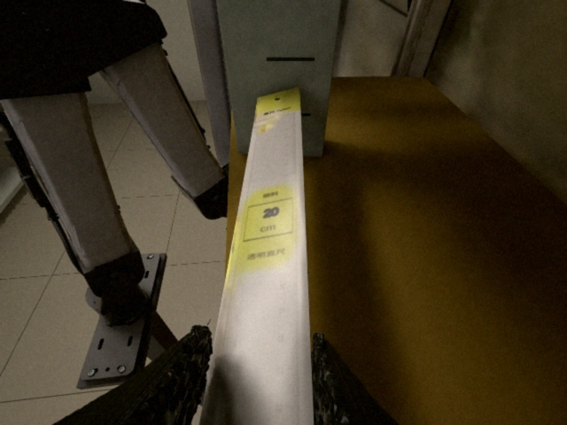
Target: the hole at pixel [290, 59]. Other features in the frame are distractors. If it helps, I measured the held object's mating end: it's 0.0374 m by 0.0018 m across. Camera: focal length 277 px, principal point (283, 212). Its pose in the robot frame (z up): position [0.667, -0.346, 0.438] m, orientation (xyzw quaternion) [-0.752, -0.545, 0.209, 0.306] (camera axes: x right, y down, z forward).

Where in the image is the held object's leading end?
(278, 93)

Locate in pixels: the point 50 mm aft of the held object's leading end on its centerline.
(275, 122)

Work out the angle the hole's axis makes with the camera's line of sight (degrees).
18 deg

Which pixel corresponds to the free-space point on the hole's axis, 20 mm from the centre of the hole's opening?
(290, 68)

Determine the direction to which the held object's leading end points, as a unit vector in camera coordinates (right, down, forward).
[0.02, -0.73, 0.68]

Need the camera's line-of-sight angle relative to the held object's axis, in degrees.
24 deg

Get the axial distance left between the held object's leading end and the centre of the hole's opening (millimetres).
2.5 mm

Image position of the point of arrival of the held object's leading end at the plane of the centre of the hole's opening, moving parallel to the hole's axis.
(278, 91)

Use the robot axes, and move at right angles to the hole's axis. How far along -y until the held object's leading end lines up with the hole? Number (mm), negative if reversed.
-9.1

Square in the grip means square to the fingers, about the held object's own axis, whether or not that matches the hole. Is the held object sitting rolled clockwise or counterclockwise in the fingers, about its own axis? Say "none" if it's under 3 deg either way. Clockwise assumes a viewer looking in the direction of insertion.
Counterclockwise

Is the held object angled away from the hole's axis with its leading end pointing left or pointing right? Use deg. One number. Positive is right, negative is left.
0

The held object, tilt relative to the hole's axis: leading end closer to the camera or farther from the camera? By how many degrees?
0 deg

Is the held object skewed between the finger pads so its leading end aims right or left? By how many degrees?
Left, 2 deg

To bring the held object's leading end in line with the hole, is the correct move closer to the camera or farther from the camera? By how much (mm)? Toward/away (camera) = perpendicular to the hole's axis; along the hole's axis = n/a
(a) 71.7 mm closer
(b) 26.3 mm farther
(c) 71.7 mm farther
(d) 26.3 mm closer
d

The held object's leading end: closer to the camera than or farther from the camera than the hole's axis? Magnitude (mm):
Farther, 26.3 mm

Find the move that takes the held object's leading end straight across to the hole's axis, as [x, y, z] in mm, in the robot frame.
[3.2, 9.1, 26.2]

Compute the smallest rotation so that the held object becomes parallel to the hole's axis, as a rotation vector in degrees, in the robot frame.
[0, 0, 0]

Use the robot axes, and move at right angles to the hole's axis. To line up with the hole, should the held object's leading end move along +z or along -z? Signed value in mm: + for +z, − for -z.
26.2

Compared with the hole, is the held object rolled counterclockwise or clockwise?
Counterclockwise

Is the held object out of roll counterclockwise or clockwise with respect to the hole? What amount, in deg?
Counterclockwise, 15 deg
